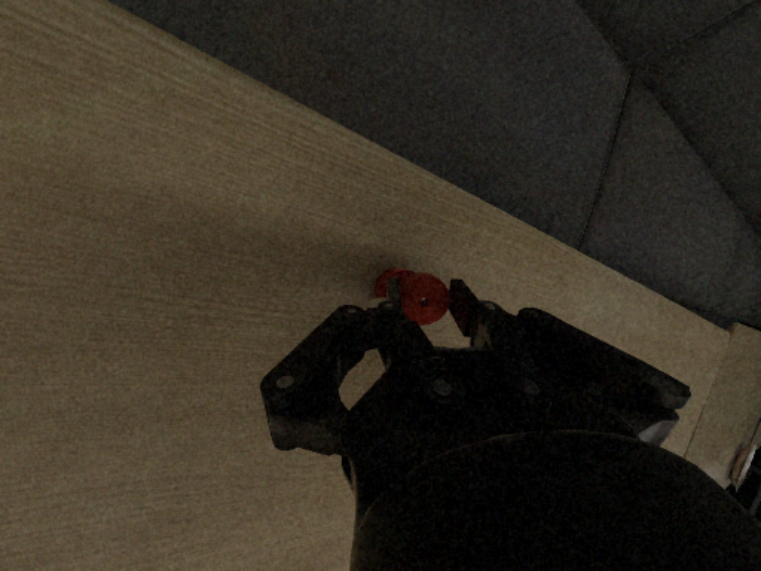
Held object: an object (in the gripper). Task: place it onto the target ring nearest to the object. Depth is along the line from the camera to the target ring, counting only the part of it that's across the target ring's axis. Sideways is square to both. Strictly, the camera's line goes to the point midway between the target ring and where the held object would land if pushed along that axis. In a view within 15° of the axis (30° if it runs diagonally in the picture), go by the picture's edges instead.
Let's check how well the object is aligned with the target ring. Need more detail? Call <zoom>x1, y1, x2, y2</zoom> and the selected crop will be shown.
<zoom>350, 230, 500, 380</zoom>
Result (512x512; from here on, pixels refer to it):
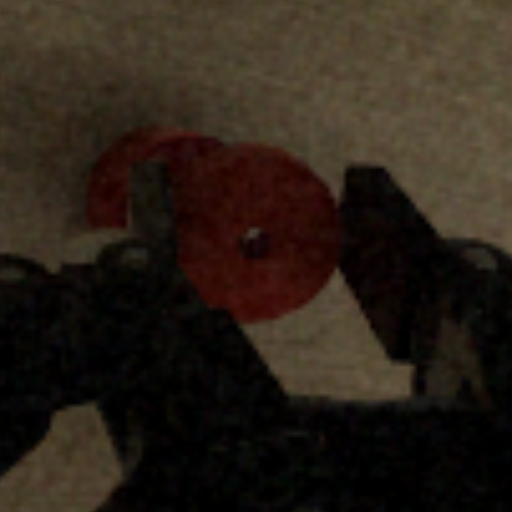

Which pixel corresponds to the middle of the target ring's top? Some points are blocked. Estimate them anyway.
[187, 213]

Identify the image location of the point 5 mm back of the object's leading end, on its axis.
[249, 234]

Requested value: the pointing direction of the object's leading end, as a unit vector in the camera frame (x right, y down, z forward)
[-0.03, -0.34, 0.94]

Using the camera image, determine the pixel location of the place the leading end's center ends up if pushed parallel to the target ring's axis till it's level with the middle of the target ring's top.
[199, 206]

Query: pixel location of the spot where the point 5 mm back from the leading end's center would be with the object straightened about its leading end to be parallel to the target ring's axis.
[258, 231]

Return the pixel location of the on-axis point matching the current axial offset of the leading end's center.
[232, 233]

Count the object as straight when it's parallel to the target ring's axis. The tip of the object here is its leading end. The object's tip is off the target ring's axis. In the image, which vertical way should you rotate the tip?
Down

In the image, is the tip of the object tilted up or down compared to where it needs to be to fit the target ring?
up

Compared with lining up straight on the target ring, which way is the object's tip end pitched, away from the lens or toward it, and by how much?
Away from the lens, 19°

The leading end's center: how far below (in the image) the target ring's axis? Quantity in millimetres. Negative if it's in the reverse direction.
-2.5

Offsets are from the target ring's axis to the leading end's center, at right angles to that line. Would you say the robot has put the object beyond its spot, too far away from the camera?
Yes

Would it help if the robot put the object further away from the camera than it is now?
No
